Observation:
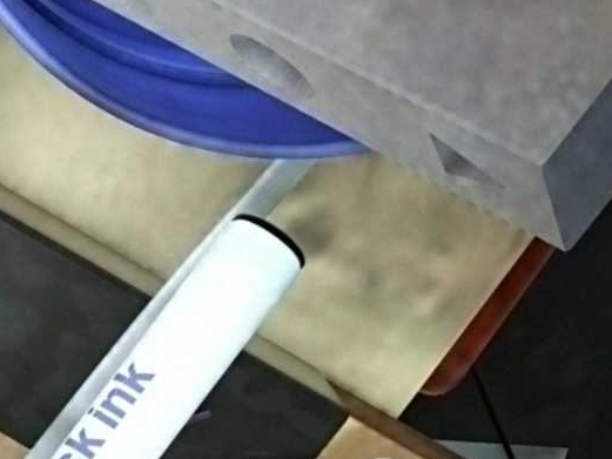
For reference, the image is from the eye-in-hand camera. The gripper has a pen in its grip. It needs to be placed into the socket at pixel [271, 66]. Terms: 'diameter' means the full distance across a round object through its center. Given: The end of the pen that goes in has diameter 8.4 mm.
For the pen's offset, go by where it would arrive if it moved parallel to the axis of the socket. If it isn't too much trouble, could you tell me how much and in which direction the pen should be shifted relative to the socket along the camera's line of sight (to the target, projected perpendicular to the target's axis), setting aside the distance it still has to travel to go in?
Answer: 10.4 mm away from the camera
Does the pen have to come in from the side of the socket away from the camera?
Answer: No
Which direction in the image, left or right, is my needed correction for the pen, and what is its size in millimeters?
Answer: Left, 10.3 mm
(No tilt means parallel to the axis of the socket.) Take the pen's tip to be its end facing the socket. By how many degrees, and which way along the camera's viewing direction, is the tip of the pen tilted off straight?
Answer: 6° away from the camera
